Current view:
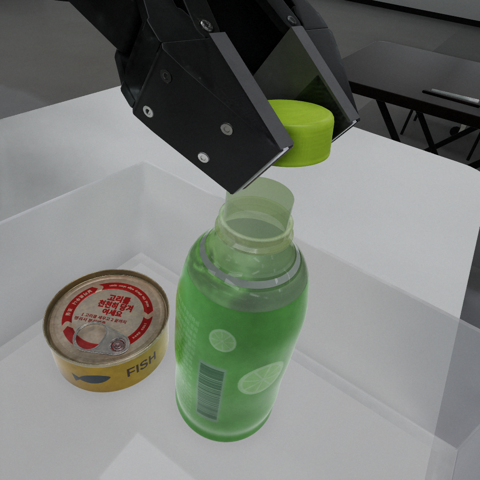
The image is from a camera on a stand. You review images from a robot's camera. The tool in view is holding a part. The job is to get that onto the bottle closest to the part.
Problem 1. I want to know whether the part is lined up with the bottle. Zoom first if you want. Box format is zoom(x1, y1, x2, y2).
zoom(200, 70, 370, 240)
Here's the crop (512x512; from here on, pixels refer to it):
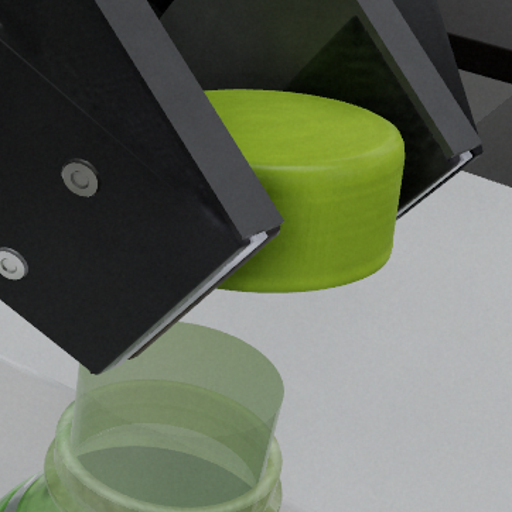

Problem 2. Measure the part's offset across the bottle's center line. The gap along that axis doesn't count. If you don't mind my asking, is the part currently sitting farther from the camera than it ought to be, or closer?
closer

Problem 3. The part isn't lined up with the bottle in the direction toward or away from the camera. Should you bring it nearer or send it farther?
Farther

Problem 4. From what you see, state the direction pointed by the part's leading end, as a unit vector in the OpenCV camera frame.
[-0.02, 0.82, 0.57]

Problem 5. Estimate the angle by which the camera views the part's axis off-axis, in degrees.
69°

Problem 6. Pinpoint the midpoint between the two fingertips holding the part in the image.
(289, 255)

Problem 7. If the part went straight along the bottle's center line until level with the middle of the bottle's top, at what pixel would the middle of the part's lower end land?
(218, 397)

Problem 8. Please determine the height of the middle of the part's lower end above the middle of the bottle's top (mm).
21 mm

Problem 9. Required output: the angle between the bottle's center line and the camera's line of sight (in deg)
57°

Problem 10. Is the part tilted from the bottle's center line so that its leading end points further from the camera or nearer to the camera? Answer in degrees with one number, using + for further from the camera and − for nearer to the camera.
-5

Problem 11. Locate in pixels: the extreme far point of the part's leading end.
(259, 192)

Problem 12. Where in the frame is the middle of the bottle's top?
(181, 374)

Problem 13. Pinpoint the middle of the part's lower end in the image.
(251, 237)

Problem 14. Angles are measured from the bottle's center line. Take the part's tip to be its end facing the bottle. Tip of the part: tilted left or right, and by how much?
Right by 6°

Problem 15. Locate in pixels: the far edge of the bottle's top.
(193, 323)
